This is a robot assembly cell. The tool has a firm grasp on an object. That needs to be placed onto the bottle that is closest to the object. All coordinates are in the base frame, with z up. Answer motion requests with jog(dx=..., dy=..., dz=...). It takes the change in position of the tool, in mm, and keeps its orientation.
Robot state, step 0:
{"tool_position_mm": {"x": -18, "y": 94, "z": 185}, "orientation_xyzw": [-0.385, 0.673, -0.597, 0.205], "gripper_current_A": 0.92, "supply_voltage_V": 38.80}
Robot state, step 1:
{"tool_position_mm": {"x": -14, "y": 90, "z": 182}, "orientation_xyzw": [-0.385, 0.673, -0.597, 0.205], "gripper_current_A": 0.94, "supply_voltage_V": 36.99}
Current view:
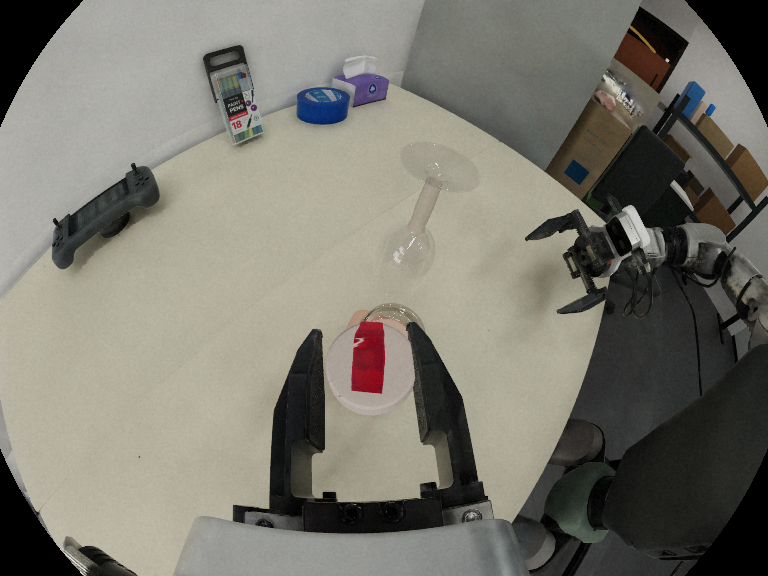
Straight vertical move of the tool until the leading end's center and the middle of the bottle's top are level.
jog(dx=0, dy=0, dz=-10)
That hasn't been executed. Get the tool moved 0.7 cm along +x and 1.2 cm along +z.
jog(dx=7, dy=0, dz=12)
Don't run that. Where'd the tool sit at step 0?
{"x": -18, "y": 94, "z": 185}
